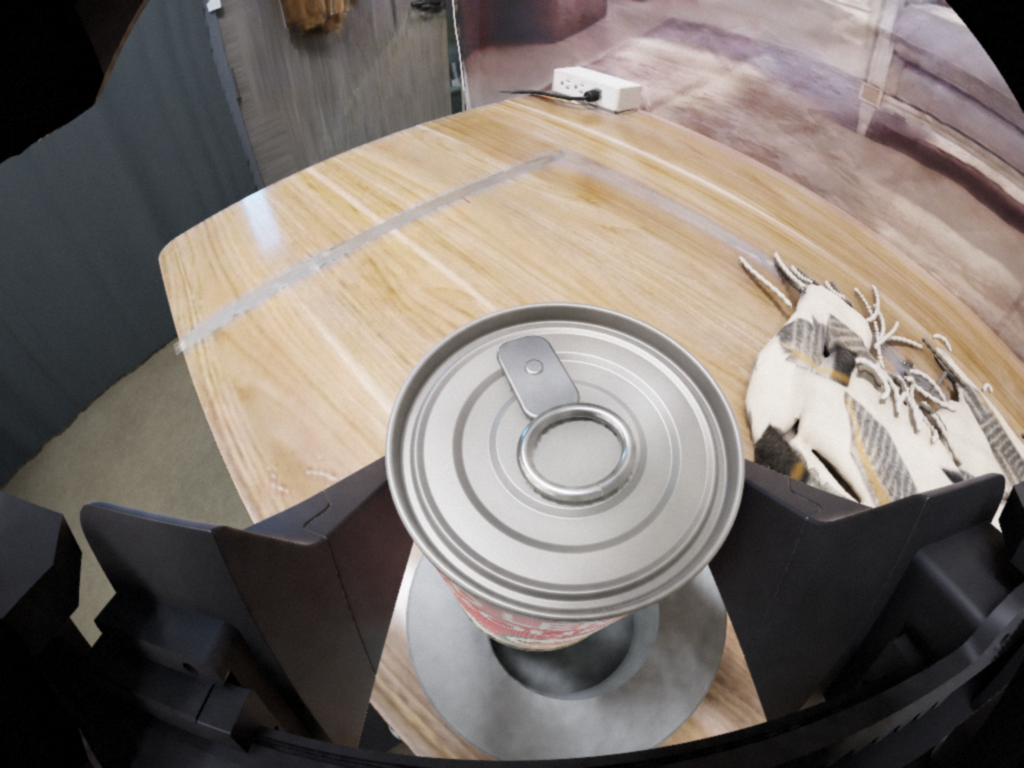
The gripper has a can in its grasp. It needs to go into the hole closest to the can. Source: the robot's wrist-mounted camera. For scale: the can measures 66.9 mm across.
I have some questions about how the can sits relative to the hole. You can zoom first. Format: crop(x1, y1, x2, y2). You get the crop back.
crop(290, 328, 730, 768)
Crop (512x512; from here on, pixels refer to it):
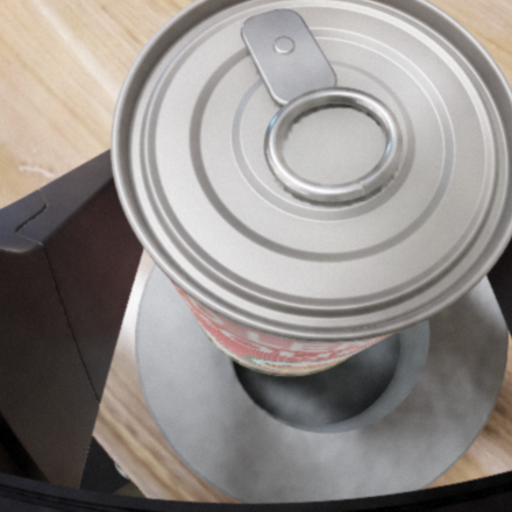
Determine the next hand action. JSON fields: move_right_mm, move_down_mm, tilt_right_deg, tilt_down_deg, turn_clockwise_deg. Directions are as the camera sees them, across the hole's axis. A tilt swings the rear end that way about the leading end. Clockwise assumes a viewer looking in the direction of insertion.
{"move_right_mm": 13.4, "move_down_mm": 19.4, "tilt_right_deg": 0, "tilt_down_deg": 1, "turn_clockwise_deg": 0}
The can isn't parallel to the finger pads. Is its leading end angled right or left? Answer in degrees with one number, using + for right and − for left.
-1
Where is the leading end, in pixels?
[289, 276]
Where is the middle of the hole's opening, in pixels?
[330, 333]
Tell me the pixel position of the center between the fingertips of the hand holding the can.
[296, 156]
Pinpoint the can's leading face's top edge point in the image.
[287, 185]
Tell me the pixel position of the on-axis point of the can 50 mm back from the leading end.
[301, 228]
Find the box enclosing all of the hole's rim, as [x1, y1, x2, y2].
[226, 238, 429, 432]
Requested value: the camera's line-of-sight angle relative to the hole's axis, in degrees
10 degrees
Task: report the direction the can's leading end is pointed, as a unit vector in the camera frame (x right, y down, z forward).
[0.00, 0.61, 0.80]
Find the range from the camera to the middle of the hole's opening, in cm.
17.5 cm
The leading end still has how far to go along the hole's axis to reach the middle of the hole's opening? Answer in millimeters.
Unclear from nearly end-on: roughly 0 to 12 mm. A look from the side would help.
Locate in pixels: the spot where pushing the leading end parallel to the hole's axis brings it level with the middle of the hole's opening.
[288, 278]
